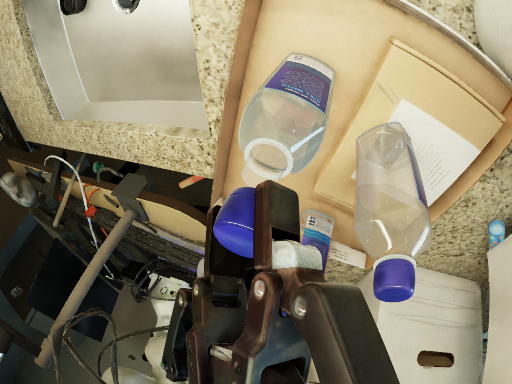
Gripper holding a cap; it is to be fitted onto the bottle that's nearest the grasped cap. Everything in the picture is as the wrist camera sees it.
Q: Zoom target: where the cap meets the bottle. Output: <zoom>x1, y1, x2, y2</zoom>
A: <zoom>200, 140, 350, 290</zoom>
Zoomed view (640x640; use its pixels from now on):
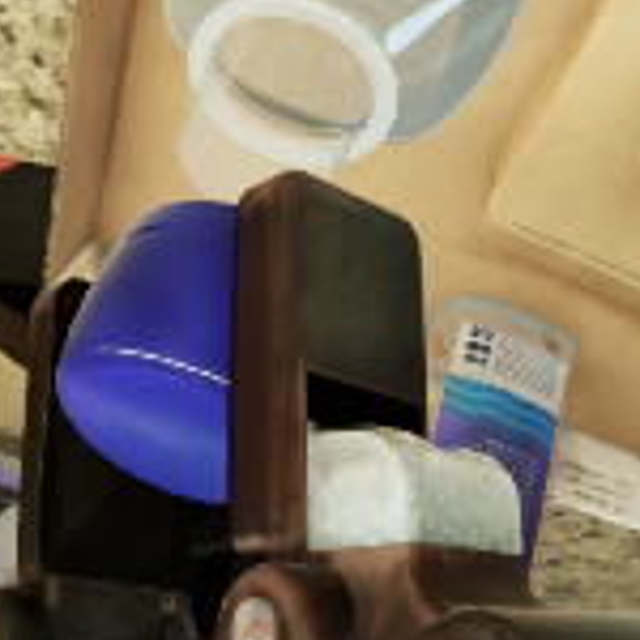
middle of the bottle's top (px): [254, 164]
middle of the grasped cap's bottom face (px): [240, 288]
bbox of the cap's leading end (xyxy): [124, 194, 363, 367]
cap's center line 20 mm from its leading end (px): [180, 424]
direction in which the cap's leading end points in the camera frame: [0.32, -0.70, 0.64]
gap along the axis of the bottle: 26.0 mm
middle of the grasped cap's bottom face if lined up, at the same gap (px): [190, 302]

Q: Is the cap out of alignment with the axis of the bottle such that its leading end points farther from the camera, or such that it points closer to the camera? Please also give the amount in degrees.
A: closer, 1°

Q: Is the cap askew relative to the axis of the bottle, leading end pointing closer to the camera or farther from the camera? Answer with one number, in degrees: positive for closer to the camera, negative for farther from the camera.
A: 1

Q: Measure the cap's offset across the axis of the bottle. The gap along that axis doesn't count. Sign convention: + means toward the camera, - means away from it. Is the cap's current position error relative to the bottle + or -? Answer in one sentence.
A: The error is +.
